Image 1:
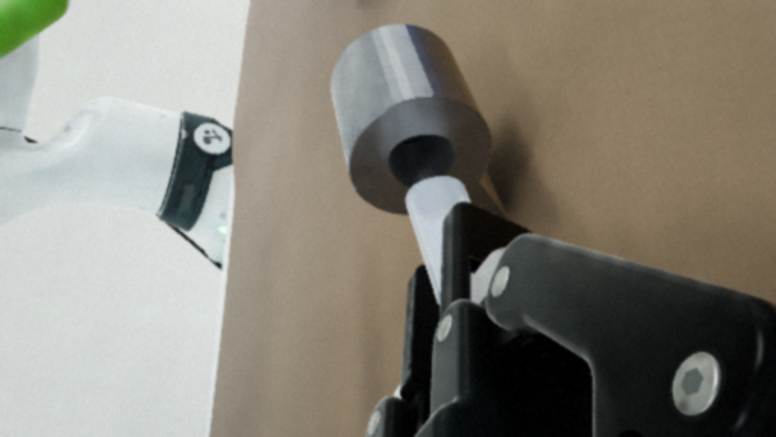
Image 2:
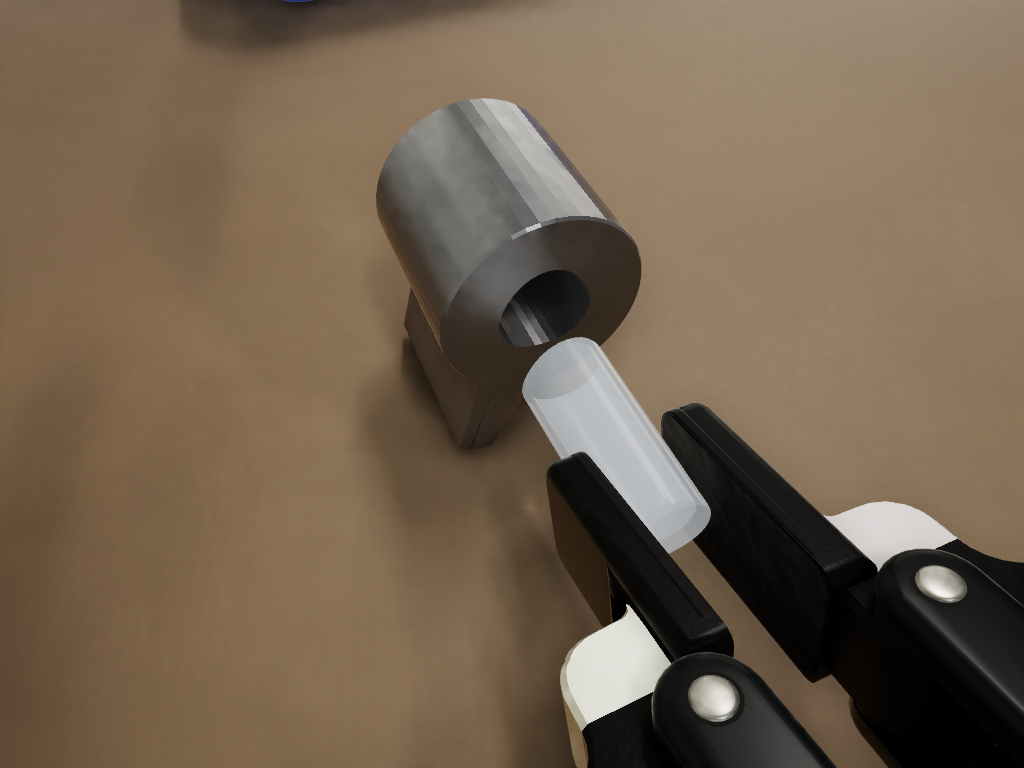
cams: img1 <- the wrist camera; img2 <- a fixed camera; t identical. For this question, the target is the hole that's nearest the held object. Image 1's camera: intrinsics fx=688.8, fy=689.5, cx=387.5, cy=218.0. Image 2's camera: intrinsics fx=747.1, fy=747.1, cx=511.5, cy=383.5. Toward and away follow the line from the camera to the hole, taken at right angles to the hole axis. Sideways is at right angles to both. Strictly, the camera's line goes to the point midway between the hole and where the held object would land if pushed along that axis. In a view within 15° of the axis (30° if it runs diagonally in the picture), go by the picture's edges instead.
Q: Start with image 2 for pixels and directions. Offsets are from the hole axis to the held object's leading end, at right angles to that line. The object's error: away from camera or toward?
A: Away from the camera.
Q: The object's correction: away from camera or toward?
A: Toward the camera.
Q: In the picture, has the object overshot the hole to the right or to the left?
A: It has overshot to the left.
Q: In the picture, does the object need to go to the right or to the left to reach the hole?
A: It needs to go to the right.
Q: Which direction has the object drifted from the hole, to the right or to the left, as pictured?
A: It has drifted to the left.
